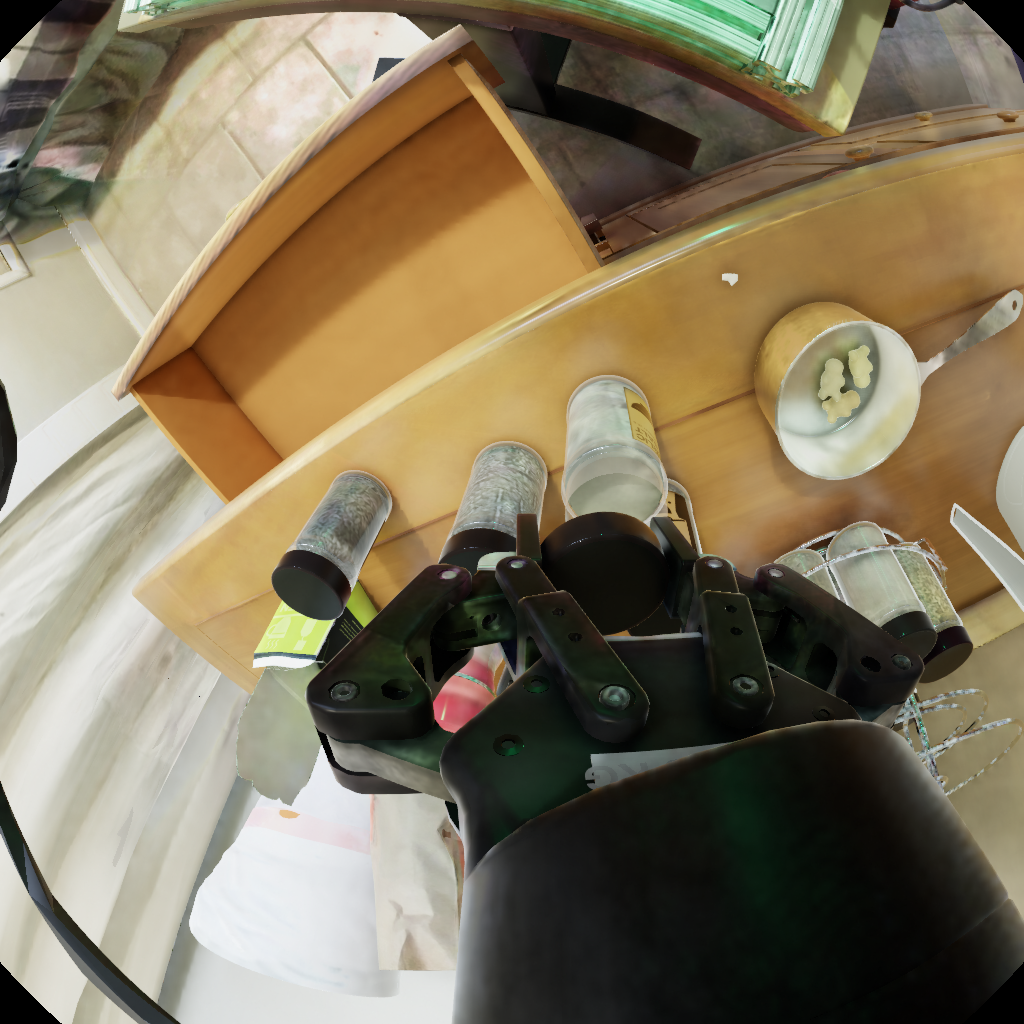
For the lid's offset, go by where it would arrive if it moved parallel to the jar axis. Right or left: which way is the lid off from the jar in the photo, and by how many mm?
Left, 7 mm

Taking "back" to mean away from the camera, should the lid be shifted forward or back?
forward

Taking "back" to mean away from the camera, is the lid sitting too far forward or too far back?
too far back

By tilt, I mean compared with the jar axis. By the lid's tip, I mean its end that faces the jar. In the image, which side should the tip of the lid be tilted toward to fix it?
Right

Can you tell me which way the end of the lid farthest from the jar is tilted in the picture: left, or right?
Right

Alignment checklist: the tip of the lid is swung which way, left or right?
left

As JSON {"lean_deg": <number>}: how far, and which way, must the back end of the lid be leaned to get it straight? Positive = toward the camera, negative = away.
{"lean_deg": -6}

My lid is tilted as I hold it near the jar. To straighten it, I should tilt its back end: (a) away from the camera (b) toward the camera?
a
